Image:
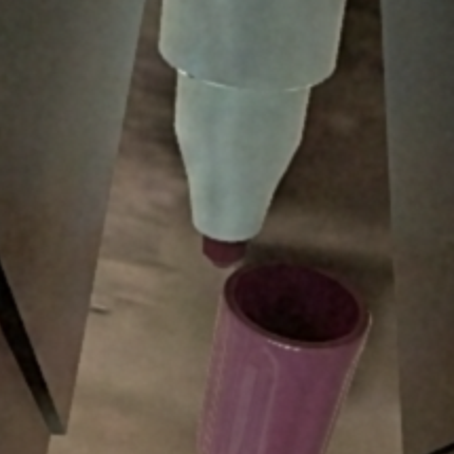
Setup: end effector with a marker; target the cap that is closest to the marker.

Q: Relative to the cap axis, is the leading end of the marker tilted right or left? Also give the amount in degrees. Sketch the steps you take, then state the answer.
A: Leading end at (222, 262)
20 mm back along its center line: (242, 94)
If it were straight, that would be at (256, 97)
The difference has a component of 14.2 px left
At about 10.02 px/mm, that's 14.2 / 10.02 = 1.4 mm
Its back end leans asin(1.4 / 20) = 4° that way, so its leading end points right
Answer: right, 4°

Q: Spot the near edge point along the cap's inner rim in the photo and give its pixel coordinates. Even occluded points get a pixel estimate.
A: (290, 339)

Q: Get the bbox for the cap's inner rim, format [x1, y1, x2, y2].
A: [233, 265, 360, 342]

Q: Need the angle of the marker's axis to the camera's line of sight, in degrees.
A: 57°

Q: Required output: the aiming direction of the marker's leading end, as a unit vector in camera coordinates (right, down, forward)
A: [-0.10, 0.87, 0.48]

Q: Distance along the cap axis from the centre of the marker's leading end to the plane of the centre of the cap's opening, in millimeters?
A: 3.5 mm

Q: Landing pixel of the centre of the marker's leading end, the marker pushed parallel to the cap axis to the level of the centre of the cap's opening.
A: (216, 288)
